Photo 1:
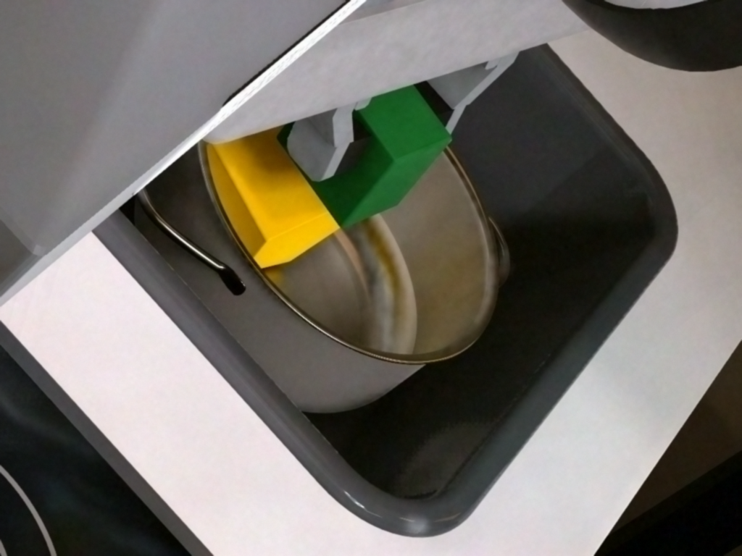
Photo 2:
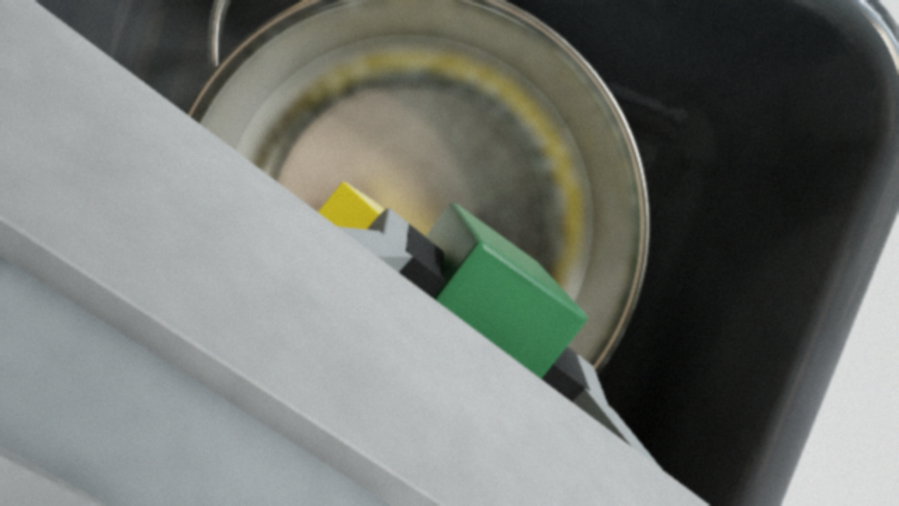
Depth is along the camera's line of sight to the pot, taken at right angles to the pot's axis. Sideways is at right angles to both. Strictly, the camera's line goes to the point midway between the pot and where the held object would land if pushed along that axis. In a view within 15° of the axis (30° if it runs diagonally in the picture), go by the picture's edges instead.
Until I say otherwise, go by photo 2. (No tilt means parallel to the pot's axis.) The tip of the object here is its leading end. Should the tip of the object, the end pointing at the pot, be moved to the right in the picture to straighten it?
Yes
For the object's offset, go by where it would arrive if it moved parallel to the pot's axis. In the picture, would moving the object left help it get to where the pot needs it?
Yes
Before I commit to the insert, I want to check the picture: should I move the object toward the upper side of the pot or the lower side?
Move it toward the upper side in the picture.
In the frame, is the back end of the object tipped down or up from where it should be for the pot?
down
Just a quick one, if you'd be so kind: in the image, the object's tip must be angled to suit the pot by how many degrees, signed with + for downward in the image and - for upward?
+10°
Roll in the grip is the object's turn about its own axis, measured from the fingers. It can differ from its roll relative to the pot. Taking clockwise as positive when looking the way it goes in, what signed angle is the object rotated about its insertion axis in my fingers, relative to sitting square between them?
-3°
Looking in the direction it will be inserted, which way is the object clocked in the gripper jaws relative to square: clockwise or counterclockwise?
Counterclockwise
